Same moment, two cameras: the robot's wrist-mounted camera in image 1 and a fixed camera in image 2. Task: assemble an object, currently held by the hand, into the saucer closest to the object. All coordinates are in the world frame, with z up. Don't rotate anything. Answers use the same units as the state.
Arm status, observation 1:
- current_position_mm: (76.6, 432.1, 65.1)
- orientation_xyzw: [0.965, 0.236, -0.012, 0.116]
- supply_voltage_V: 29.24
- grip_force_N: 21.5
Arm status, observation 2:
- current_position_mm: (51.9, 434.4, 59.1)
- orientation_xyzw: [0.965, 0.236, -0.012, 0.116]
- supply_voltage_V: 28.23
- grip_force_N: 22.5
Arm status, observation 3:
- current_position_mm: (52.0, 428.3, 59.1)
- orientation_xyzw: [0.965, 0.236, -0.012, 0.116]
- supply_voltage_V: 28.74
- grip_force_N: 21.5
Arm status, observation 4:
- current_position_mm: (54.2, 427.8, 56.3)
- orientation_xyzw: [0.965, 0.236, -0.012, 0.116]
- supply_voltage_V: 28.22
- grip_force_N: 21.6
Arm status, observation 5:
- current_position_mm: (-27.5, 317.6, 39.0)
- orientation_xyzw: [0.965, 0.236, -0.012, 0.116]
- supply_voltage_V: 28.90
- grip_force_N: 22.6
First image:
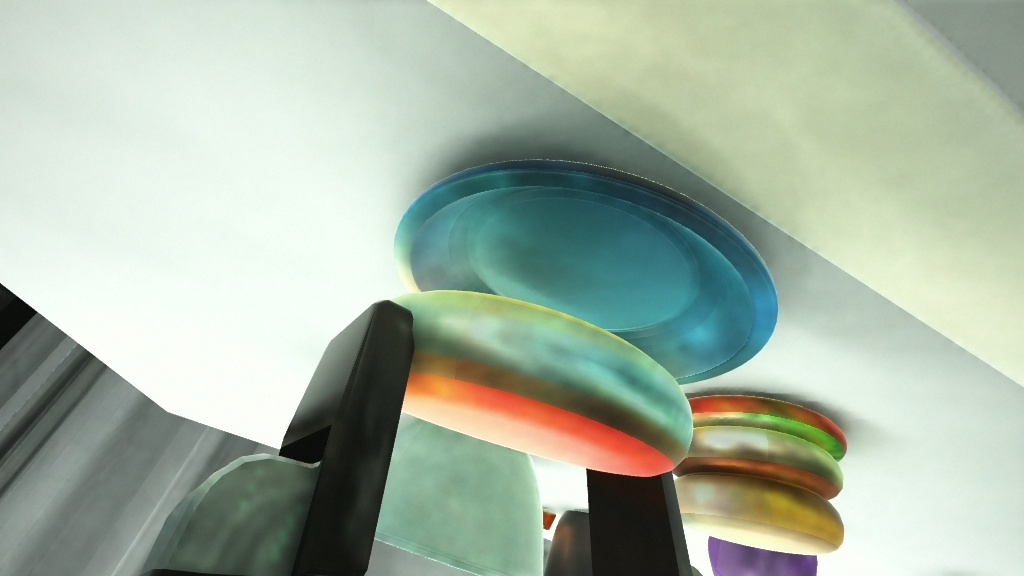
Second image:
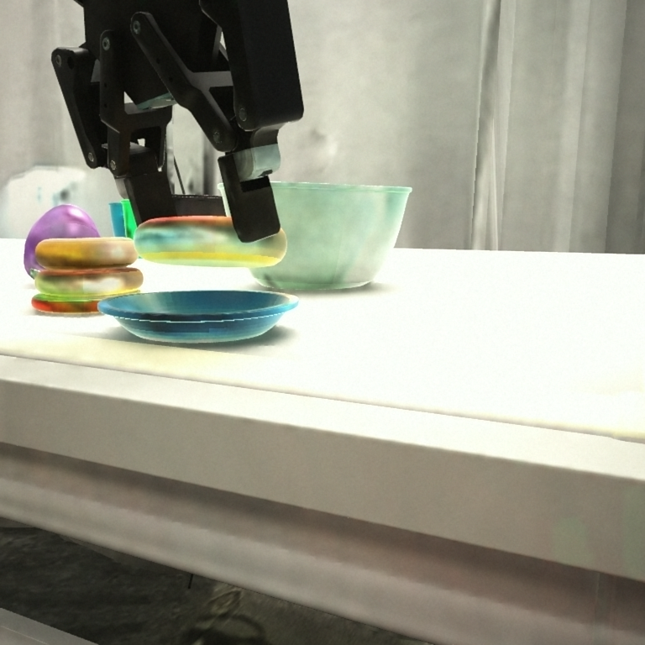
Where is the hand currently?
(-27.5, 317.6, 39.0)
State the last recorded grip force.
22.6 N
